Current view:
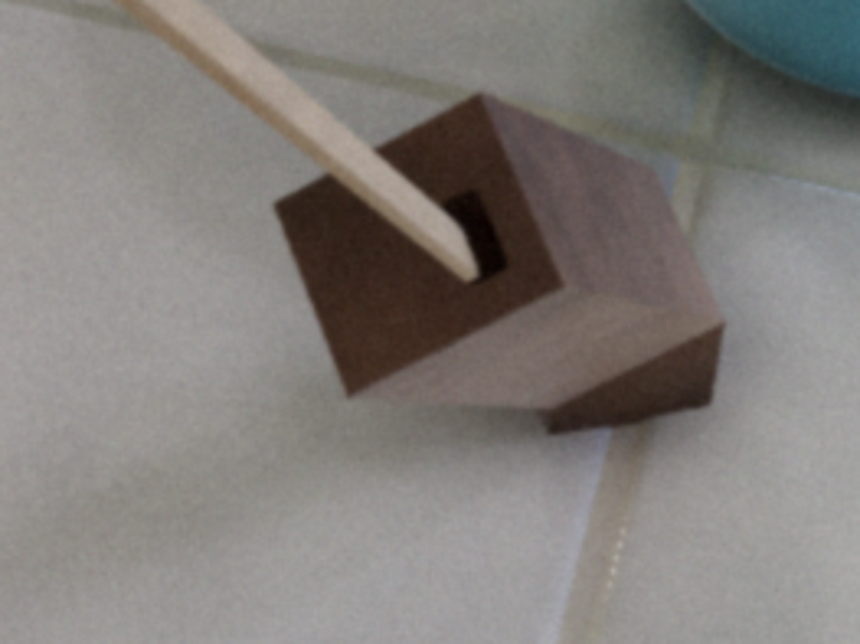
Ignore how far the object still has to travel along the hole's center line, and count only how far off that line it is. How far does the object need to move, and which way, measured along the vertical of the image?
1 mm toward the top
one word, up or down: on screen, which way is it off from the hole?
down
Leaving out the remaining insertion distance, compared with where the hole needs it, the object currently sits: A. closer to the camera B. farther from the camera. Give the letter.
A
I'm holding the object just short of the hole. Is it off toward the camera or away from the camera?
It's off toward the camera.
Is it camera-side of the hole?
Yes.
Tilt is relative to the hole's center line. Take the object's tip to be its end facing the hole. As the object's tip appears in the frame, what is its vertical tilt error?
Tip tilted down
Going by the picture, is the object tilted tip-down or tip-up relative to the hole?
tip-down
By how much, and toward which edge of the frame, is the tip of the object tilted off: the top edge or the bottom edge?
10° toward the bottom edge
